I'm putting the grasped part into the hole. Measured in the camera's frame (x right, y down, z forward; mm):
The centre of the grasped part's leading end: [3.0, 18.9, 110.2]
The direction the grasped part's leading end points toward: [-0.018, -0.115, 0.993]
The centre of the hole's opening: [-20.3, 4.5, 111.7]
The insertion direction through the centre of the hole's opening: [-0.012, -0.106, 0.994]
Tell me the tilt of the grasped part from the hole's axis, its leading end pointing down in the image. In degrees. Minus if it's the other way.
-1
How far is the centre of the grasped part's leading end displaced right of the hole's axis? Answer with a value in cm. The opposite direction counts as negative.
+2.3
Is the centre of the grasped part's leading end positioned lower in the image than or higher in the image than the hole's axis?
Lower
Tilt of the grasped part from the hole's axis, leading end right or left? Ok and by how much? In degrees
0°
